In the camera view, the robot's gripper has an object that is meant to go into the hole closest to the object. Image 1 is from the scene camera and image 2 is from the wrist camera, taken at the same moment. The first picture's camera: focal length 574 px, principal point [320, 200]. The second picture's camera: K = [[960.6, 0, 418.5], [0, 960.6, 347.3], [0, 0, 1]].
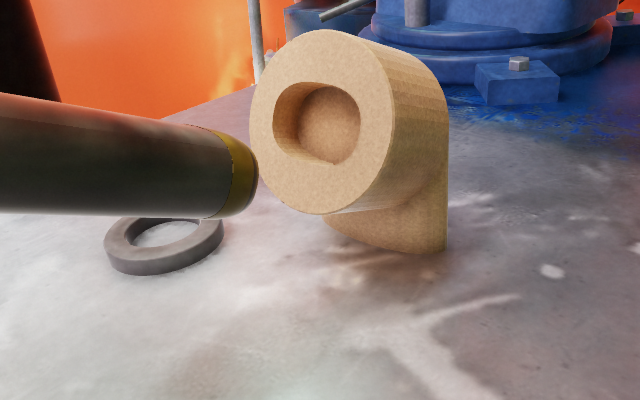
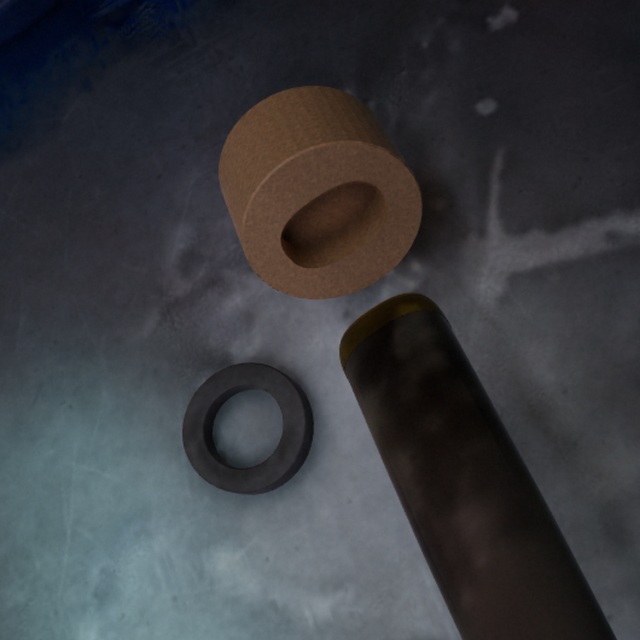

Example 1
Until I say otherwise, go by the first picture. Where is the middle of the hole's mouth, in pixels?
[313, 123]
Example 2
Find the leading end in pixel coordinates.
[221, 174]
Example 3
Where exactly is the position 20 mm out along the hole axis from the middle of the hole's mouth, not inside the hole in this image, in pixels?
[265, 118]
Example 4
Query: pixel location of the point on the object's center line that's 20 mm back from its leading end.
[155, 167]
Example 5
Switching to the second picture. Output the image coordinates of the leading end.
[387, 329]
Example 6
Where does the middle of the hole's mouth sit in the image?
[335, 225]
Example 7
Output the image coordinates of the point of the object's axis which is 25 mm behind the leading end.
[415, 385]
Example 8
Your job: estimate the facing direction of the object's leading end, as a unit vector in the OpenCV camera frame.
[-0.31, -0.58, 0.76]
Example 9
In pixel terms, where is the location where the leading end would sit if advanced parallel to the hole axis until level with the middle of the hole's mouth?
[354, 262]
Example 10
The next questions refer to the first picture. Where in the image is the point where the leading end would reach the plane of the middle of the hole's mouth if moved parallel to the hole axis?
[300, 172]
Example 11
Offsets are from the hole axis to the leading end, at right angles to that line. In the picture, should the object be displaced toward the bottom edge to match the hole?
No
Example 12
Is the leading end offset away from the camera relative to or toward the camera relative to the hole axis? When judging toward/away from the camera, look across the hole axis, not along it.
Away
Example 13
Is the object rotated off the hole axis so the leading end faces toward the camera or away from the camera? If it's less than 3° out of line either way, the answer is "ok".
ok
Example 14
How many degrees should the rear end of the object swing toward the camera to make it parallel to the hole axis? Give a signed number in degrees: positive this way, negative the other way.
-1.5
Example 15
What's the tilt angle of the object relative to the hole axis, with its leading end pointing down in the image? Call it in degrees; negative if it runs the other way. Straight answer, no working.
5.0
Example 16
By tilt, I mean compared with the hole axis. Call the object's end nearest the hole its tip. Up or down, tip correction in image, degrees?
Up 5.0°
